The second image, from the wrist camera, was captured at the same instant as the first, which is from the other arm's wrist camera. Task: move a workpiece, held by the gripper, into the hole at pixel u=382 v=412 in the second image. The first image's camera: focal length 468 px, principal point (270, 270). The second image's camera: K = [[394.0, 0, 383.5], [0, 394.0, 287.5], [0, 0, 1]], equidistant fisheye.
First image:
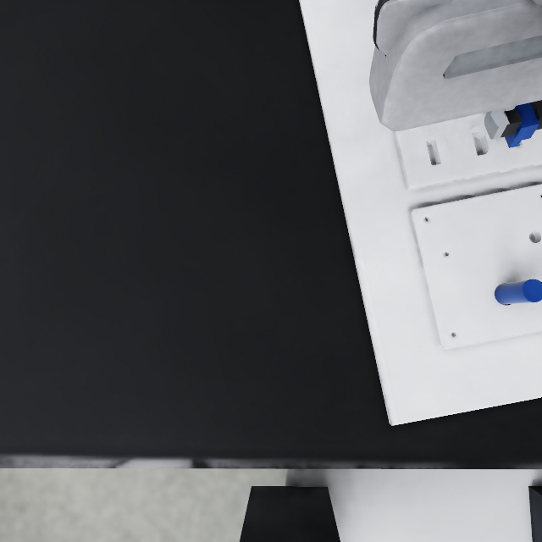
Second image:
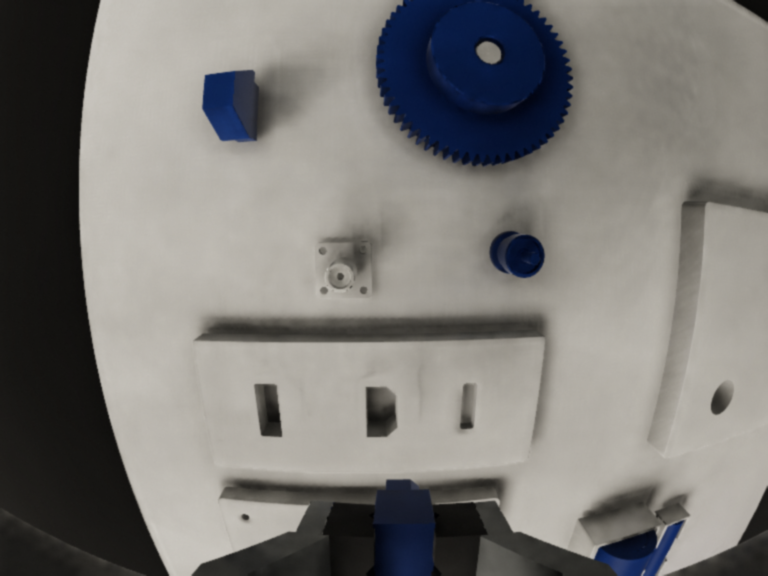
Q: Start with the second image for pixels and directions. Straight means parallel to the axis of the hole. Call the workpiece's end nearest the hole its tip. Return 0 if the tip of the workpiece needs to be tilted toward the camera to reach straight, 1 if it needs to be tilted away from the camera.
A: 0

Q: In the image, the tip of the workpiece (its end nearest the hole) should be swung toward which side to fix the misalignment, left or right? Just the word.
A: left

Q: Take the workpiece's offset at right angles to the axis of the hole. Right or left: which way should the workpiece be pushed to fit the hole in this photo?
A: It should be pushed to the left.

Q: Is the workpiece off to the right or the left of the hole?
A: It's off to the right.

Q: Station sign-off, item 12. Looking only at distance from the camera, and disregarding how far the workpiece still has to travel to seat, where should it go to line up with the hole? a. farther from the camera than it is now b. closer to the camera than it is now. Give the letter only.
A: b

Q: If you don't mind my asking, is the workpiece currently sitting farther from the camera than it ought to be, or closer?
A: farther

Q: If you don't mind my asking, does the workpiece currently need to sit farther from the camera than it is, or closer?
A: closer
